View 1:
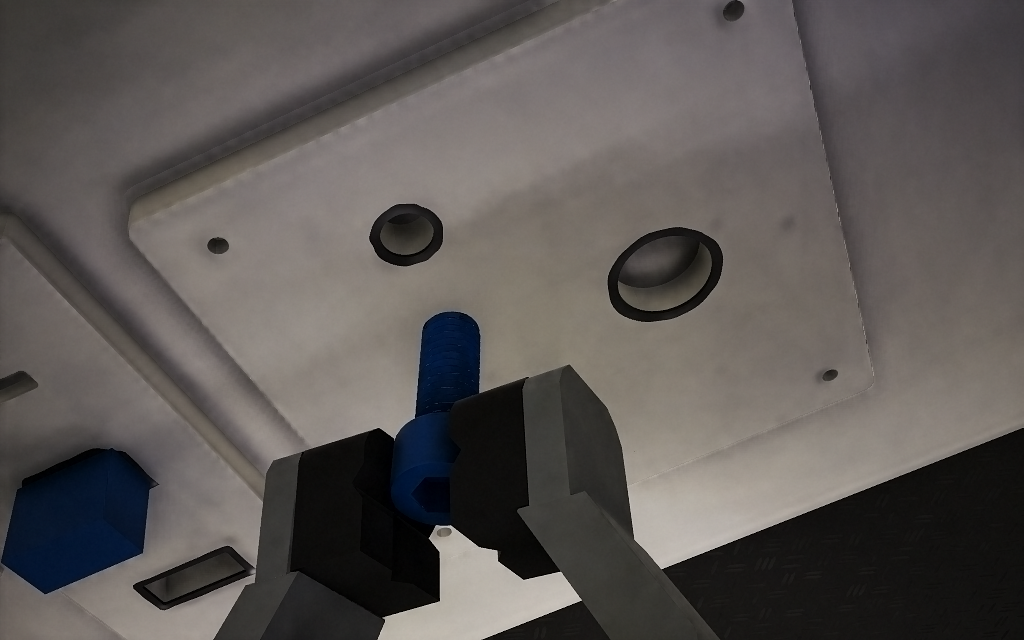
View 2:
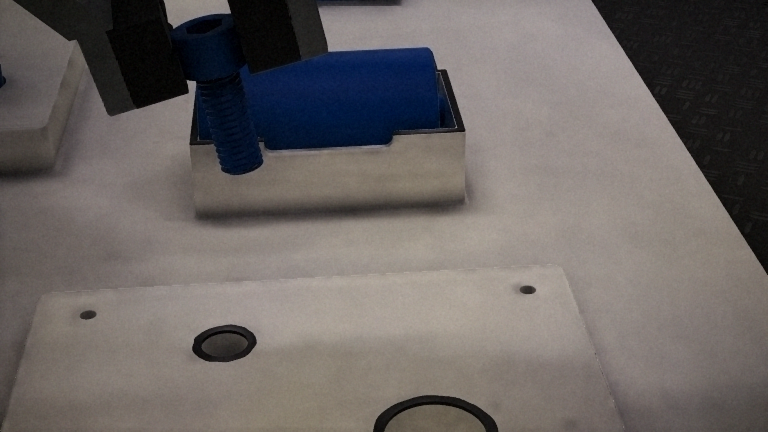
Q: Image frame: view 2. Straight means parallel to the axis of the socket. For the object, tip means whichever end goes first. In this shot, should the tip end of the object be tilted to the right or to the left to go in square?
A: It should be tilted to the left.

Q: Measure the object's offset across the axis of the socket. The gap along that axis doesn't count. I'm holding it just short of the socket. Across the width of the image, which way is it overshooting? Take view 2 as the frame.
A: To the right.

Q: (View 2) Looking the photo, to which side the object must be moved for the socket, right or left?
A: Left

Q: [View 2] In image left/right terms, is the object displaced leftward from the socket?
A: No

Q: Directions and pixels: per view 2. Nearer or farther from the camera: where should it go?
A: nearer

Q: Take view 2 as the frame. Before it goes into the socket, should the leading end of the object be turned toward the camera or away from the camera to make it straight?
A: away
